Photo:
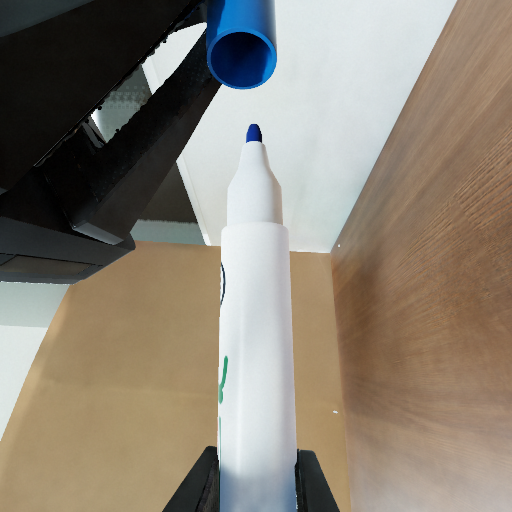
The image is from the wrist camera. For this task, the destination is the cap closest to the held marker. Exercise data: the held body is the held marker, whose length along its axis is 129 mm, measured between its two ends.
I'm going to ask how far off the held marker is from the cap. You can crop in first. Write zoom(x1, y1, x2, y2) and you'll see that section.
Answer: zoom(120, 0, 370, 250)
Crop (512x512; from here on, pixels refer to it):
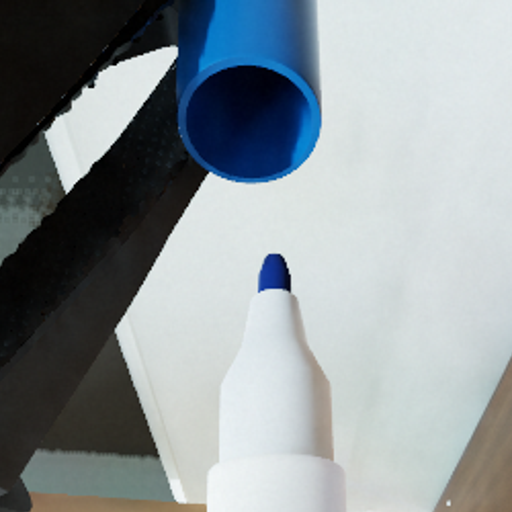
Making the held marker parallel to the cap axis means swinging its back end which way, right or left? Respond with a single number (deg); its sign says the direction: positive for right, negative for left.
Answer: 0
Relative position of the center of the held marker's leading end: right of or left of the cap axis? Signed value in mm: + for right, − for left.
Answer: 2.6
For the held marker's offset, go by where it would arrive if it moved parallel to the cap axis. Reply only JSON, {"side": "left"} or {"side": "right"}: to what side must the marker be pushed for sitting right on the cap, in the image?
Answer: {"side": "left"}
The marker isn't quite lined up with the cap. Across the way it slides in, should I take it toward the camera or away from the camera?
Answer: toward
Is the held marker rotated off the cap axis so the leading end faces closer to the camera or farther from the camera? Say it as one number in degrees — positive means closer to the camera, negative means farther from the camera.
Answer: -1
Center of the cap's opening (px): (249, 128)
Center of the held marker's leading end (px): (274, 255)
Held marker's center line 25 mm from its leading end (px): (276, 452)
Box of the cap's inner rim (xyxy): [185, 66, 312, 177]
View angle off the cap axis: 45 degrees
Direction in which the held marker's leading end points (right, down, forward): [-0.01, -0.98, 0.17]
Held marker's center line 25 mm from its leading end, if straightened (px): (277, 453)
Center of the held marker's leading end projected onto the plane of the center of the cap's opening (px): (273, 196)
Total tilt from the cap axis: 1 degree
